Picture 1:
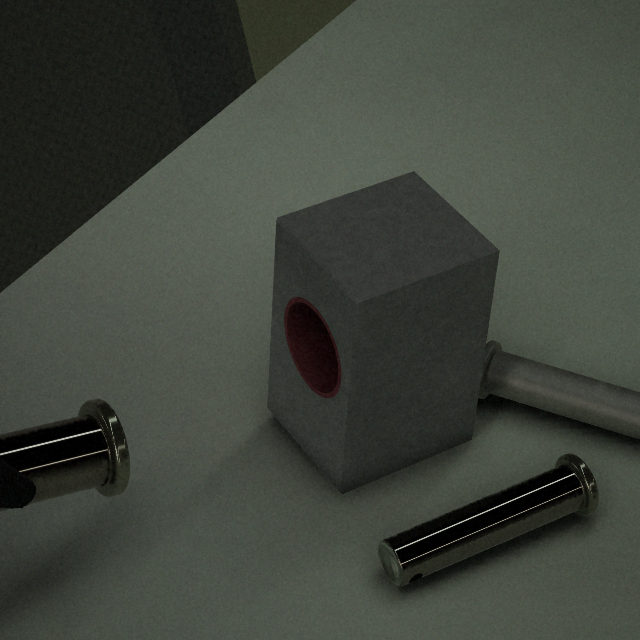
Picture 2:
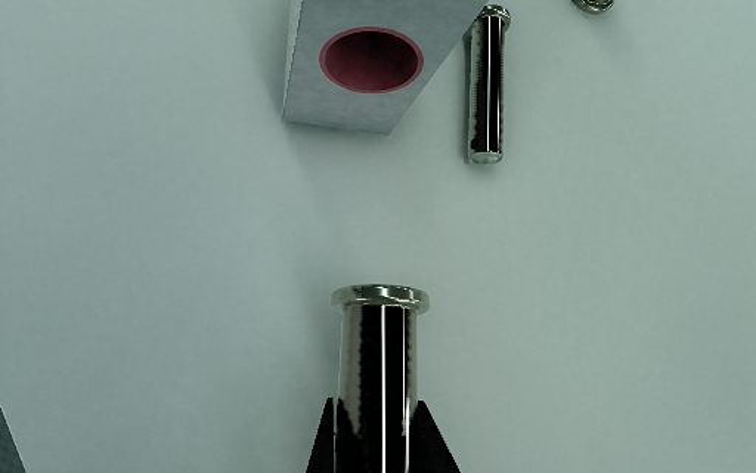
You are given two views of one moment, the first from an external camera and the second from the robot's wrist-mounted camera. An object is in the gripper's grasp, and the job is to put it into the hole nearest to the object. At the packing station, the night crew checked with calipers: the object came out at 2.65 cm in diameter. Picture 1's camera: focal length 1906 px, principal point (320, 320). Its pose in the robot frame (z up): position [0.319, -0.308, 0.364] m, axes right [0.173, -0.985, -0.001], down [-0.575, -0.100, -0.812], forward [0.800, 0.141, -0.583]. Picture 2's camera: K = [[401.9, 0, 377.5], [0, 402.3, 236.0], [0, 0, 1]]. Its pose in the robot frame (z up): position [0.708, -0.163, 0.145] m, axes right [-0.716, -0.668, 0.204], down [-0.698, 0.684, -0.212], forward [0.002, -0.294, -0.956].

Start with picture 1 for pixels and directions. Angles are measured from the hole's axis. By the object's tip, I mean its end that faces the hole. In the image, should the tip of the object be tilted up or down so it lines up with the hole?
up

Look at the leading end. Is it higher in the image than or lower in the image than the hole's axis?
lower

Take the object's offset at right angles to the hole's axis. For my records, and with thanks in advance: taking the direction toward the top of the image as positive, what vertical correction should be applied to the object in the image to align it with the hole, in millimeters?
+5.5 mm

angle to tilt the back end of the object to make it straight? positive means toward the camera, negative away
-3°
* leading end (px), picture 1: (110, 446)
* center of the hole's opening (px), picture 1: (312, 347)
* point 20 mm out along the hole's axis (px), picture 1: (251, 370)
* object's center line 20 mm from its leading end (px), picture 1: (40, 463)
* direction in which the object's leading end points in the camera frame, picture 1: [0.86, -0.19, 0.47]
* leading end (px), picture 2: (380, 294)
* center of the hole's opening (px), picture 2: (371, 64)
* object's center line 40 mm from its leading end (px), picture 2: (375, 464)
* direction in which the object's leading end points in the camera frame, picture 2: [0.03, -0.94, 0.34]
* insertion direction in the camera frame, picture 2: [0.01, -0.98, 0.22]
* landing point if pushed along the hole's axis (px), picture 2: (382, 73)
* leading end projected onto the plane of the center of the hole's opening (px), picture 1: (319, 365)
